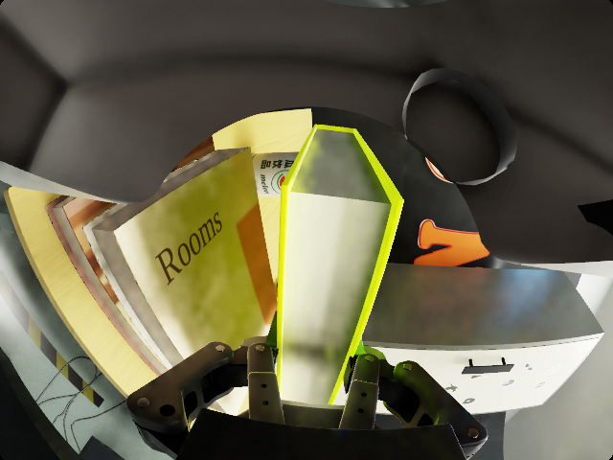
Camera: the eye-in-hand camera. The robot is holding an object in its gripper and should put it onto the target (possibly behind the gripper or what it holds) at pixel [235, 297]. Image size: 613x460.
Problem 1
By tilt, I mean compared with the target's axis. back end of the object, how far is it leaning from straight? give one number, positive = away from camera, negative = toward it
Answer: +13°
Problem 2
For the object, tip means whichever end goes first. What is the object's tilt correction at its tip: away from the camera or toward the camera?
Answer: The tip needs 13° away from the camera.
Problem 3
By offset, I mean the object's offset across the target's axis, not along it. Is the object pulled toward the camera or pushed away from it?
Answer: pulled
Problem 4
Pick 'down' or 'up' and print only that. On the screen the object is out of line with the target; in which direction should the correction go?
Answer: down
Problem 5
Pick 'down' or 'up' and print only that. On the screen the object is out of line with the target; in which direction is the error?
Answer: up
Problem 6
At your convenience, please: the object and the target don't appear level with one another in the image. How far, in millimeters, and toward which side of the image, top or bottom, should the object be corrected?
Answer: Toward the bottom, 17.9 mm
